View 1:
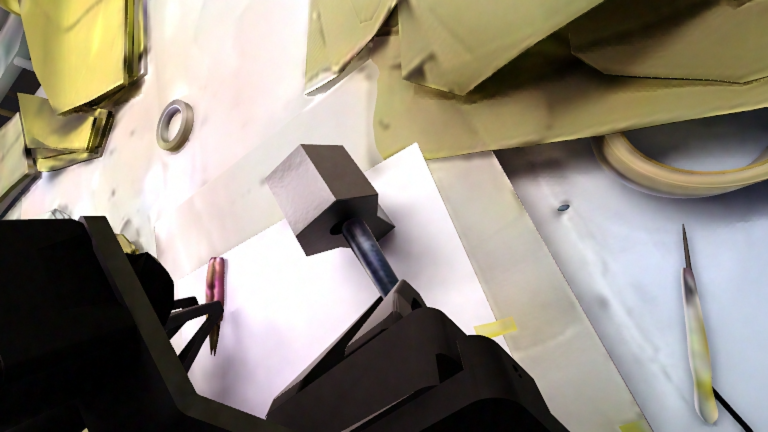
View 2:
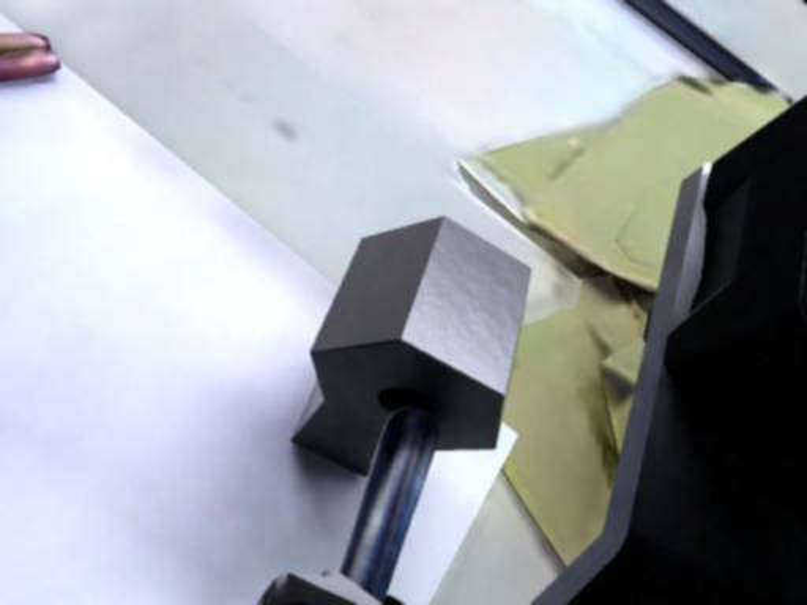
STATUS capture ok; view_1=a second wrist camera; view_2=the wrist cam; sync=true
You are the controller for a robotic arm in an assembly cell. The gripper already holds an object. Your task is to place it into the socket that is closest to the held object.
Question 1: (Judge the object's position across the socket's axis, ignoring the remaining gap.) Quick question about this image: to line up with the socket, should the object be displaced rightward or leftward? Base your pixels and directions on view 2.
It should be displaced leftward.
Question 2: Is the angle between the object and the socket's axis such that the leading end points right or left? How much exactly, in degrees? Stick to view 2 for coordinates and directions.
1° right
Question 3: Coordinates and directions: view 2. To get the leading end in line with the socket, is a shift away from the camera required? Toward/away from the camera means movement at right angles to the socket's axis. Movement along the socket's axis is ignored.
no
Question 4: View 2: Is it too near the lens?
No
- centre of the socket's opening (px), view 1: [341, 226]
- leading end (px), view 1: [350, 223]
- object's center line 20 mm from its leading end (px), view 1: [366, 249]
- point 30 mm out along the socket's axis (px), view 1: [366, 266]
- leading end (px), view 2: [415, 418]
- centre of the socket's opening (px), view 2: [405, 403]
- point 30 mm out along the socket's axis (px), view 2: [373, 503]
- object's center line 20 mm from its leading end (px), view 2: [395, 482]
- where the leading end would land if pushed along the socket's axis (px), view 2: [417, 414]
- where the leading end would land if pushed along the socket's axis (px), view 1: [349, 222]
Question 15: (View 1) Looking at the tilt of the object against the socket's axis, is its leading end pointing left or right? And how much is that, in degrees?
1° right
